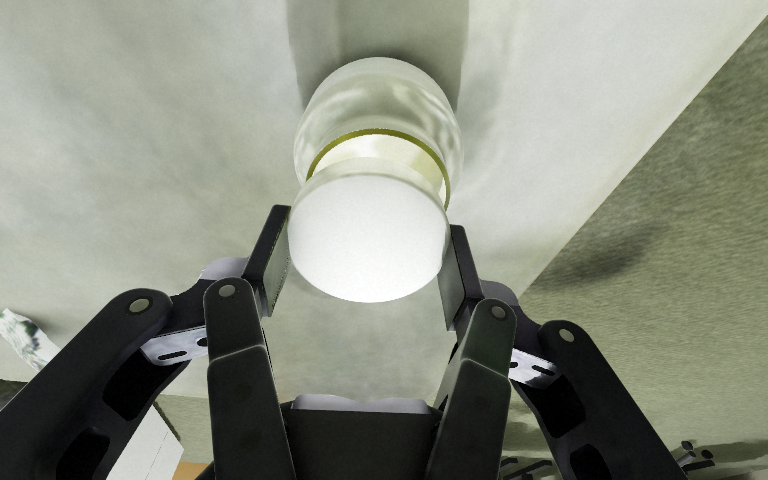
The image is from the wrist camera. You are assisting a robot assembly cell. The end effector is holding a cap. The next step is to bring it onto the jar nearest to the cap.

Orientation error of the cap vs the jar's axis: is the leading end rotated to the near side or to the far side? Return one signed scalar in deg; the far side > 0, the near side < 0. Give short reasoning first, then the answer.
Leading end at (369, 229)
10 mm back along its center line: (368, 244)
If it were straight, that would be at (368, 245)
The difference has a component of 1.4 px to the near side
At about 1.84 px/mm, that's 1.4 / 1.84 = 0.8 mm
Its tail end leans asin(0.8 / 10) = 5° that way, so its leading end points to the far side
Answer: 5
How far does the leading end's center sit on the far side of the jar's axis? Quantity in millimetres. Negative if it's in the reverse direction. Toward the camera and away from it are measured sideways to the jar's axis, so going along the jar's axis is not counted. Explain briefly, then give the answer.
Leading end at (369, 229), jar at (377, 200)
Gap along the axis ≈ 5.6 mm
Pushed straight on, it lands at (369, 221)
Its miss has a component of 20.7 px to the far side
Scale that way ≈ 1.9 px/mm
Offset = 20.7 / 1.9 = 10.9 mm
Answer: 10.9
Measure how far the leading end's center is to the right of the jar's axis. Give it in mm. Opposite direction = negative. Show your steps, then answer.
Leading end at (369, 229), jar at (377, 200)
Gap along the axis ≈ 5.6 mm
Pushed straight on, it lands at (369, 221)
Its miss has a component of 7.1 px left
Scale that way ≈ 2.37 px/mm
Offset = 7.1 / 2.37 = 3.0 mm
Answer: -3.0
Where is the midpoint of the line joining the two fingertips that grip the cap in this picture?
(369, 226)
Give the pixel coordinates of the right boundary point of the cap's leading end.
(444, 232)
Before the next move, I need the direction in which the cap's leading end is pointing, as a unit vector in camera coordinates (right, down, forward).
[-0.01, -0.61, 0.79]
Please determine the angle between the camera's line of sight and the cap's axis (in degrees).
36
